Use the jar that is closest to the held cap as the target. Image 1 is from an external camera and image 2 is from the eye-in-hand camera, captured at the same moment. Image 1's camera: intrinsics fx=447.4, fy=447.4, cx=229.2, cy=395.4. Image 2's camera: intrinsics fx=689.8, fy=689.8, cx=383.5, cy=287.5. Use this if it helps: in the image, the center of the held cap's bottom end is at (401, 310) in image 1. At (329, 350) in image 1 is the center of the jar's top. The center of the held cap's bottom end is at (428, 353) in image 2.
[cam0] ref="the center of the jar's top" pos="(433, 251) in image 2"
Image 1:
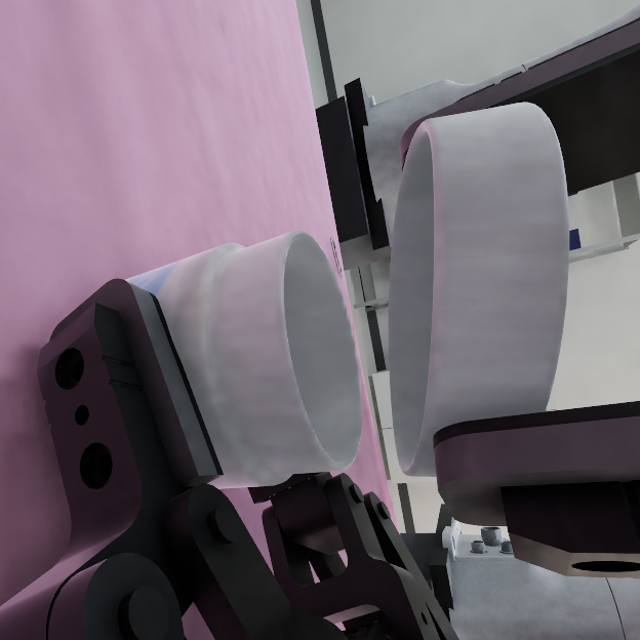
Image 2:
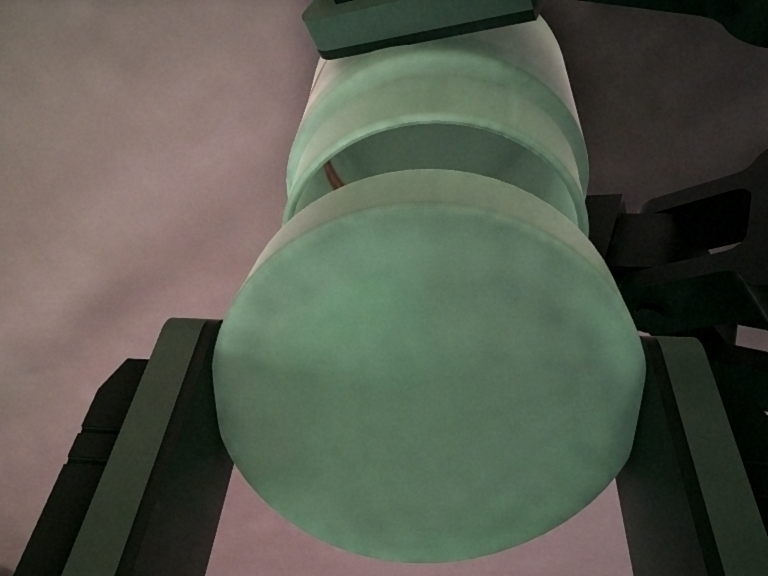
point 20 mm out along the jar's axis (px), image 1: (443, 327)
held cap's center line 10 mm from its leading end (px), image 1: (467, 307)
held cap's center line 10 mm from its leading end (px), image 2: (427, 393)
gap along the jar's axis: 14.6 mm
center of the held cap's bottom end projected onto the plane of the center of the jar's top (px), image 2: (430, 282)
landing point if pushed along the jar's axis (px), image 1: (317, 329)
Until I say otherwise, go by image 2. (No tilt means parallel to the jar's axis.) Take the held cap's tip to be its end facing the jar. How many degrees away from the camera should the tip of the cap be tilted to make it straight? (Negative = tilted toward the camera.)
-17°
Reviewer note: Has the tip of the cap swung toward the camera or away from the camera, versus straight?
The tip has swung 17° away from the camera.
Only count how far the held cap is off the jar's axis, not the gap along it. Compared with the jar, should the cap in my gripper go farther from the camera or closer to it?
It should go closer to the camera.
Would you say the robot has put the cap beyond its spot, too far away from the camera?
Yes
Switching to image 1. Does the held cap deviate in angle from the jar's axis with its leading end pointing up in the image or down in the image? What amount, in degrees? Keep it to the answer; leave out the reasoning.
up, 11°
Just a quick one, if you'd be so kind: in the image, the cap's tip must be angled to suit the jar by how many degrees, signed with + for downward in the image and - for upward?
+11°
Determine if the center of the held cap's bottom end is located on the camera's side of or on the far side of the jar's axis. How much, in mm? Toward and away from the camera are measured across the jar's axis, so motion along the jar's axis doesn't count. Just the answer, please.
camera's side, 4.9 mm
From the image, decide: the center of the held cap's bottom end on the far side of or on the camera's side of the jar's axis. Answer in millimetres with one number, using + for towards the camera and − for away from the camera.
4.9
